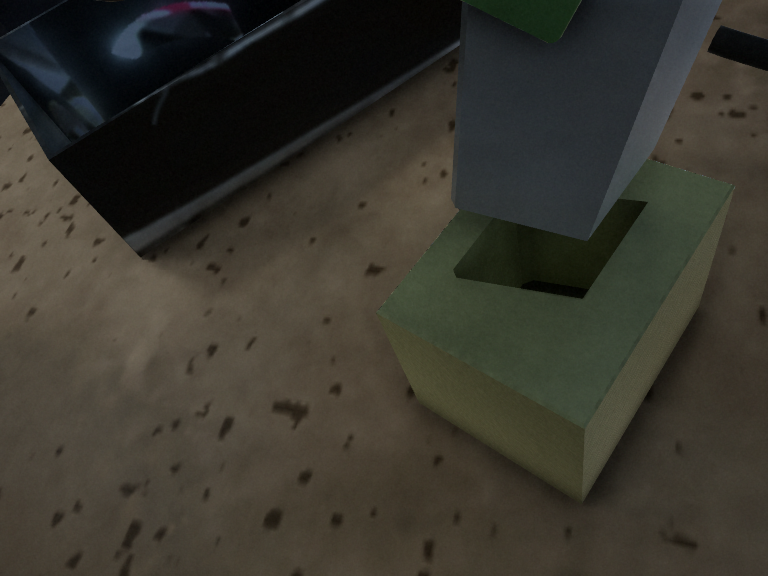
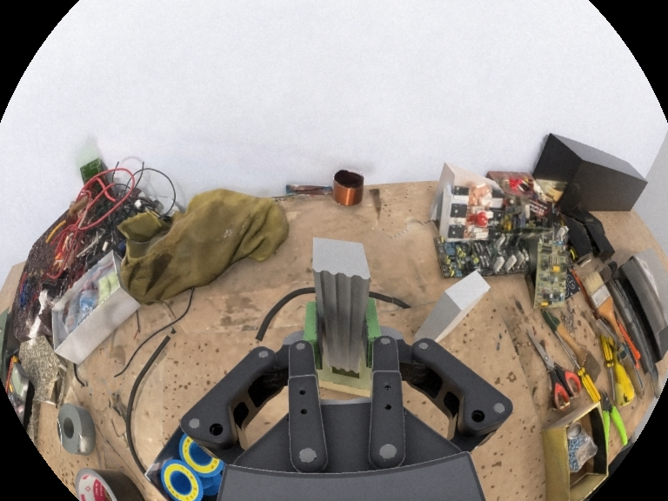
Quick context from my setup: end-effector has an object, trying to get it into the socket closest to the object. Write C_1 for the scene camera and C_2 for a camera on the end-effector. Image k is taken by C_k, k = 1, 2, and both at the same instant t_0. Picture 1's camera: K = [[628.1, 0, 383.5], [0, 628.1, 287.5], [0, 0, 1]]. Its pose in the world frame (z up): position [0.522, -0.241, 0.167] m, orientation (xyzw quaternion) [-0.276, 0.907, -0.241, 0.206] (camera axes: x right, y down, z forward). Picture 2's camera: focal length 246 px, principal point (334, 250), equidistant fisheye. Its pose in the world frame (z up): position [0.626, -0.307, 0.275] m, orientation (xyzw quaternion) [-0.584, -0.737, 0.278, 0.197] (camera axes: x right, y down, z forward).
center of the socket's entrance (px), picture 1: (548, 238)
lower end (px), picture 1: (552, 175)
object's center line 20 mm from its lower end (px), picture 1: (571, 102)
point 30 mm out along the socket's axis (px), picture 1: (543, 139)
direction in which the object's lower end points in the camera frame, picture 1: [0.06, 0.50, 0.87]
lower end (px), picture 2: (341, 355)
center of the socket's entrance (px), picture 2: (345, 360)
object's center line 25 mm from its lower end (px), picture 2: (340, 341)
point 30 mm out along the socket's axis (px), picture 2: (345, 351)
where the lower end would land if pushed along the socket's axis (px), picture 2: (341, 360)
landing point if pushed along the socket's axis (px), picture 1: (554, 226)
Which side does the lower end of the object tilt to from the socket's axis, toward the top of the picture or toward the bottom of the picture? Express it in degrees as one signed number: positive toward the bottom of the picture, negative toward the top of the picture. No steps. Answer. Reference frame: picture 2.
11.6
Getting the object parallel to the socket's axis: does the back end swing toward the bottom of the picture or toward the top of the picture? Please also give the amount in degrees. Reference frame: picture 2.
down, 11.6°
